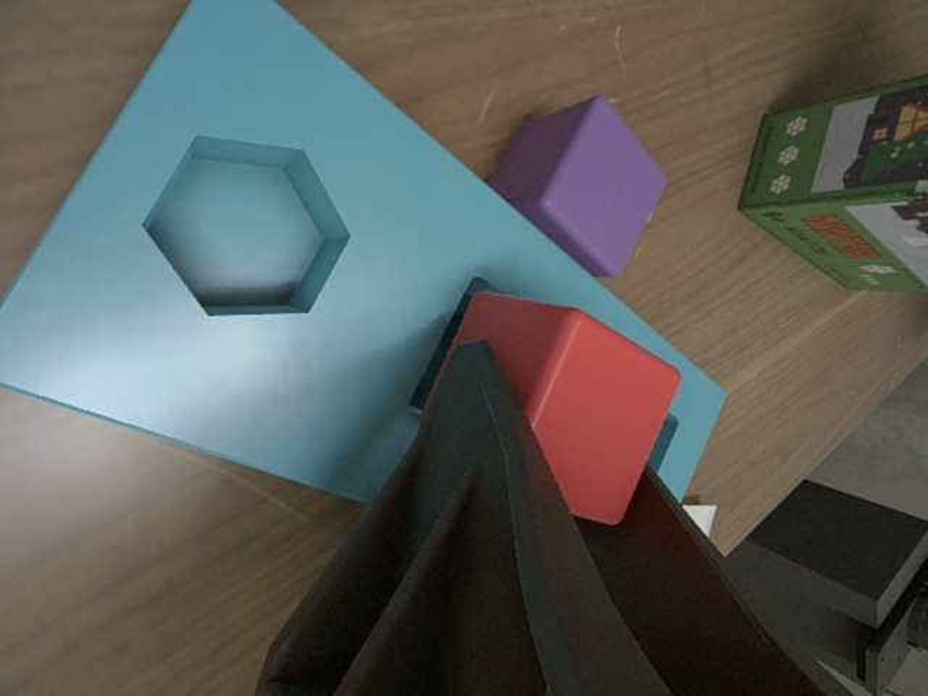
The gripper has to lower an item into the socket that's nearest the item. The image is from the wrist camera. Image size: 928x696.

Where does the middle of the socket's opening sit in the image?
(494, 370)
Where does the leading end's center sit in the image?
(498, 381)
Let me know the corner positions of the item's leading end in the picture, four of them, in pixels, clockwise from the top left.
(473, 288), (572, 342), (520, 461), (412, 426)
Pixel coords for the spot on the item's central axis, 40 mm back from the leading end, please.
(597, 426)
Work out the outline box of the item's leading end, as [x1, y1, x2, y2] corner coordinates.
[412, 288, 572, 461]
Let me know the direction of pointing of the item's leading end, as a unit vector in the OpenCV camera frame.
[-0.49, -0.19, 0.85]
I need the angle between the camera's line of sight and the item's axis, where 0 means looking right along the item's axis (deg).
37°
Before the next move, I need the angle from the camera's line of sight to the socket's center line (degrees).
37°
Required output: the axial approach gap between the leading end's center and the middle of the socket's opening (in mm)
3.8 mm
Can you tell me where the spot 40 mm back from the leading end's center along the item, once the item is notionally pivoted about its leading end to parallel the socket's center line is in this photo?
(602, 418)
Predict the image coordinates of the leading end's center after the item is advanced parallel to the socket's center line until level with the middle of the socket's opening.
(491, 378)
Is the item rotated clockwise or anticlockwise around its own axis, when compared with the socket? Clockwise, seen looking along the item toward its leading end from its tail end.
Anticlockwise
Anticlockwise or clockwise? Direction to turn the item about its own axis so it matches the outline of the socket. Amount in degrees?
Clockwise, 5°
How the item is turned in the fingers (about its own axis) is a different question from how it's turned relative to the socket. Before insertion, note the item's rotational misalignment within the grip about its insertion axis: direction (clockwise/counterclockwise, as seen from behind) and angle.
Counterclockwise, 2°
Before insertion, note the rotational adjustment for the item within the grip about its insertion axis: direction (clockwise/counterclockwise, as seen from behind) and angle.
Clockwise, 2°
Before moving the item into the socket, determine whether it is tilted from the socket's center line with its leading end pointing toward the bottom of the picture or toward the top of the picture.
Up
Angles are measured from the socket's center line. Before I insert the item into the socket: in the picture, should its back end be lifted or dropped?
Lifted
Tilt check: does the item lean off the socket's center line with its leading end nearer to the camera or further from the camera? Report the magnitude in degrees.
Further, 1°
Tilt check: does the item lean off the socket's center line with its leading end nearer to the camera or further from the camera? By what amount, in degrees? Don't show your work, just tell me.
Further, 1°
